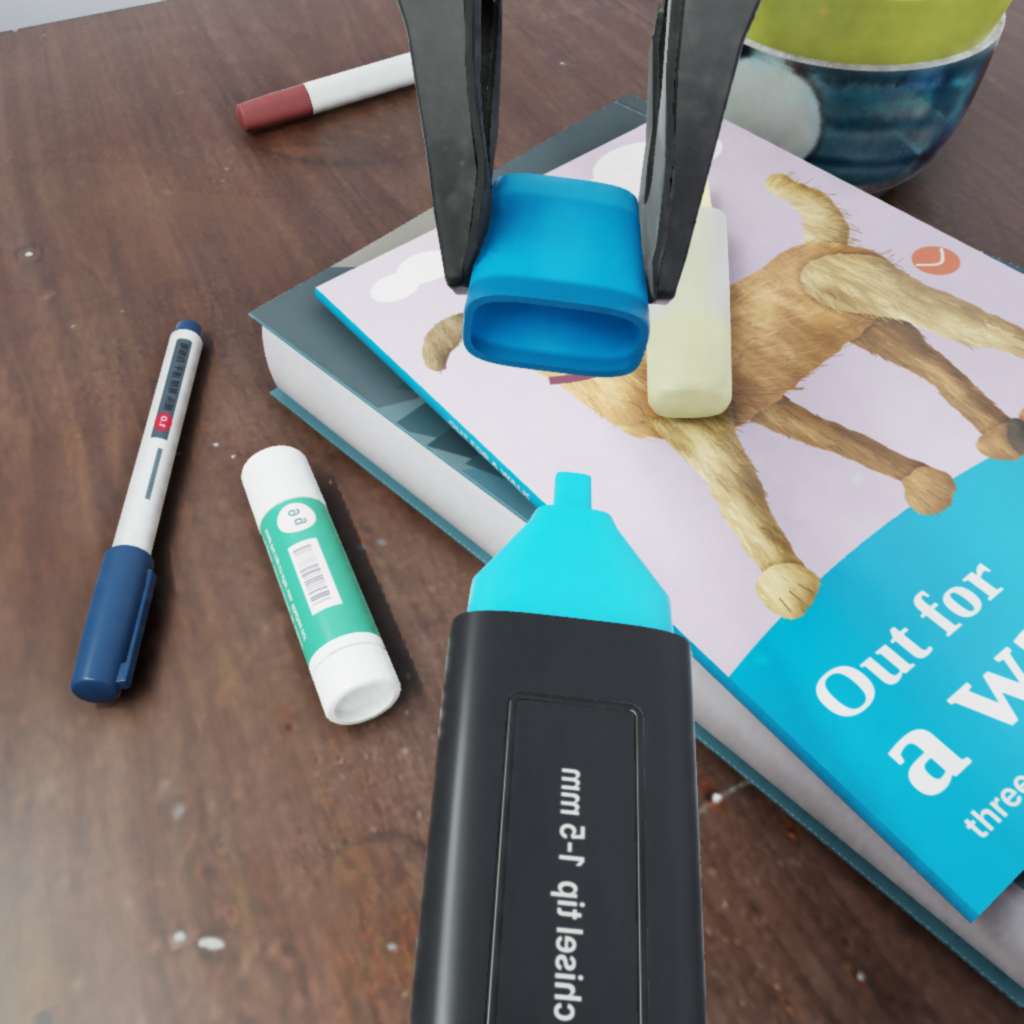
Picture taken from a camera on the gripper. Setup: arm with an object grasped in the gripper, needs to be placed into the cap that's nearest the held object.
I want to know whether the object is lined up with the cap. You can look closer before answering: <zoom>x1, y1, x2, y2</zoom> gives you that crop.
<zoom>290, 170, 900, 780</zoom>
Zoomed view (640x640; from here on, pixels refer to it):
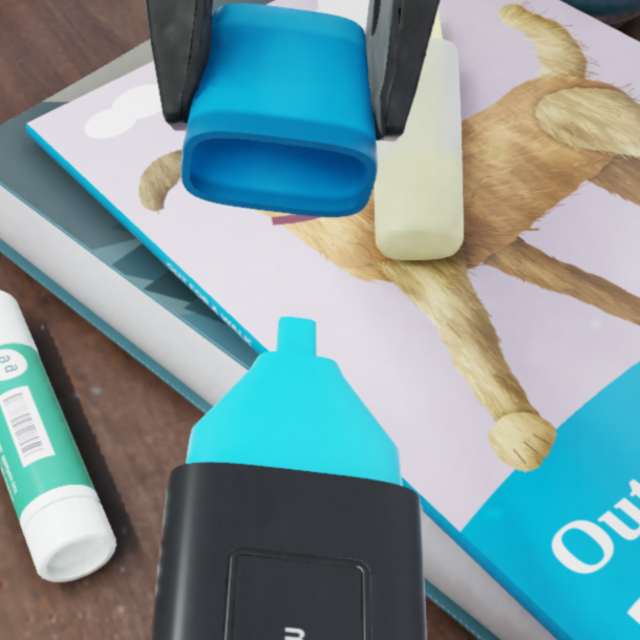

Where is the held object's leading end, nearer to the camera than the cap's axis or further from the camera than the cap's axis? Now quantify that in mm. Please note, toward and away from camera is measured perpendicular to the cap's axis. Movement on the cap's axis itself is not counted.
further, 0.4 mm

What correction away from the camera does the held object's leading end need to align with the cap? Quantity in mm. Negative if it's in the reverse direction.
-0.4

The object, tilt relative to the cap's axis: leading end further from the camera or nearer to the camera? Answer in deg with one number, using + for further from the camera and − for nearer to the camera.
-2

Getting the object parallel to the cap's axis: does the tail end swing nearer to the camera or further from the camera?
nearer
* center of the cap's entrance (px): (277, 175)
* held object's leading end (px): (297, 318)
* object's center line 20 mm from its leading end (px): (292, 458)
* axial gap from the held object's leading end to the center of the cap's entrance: 25.5 mm
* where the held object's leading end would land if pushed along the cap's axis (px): (302, 179)
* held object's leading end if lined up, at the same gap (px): (269, 314)
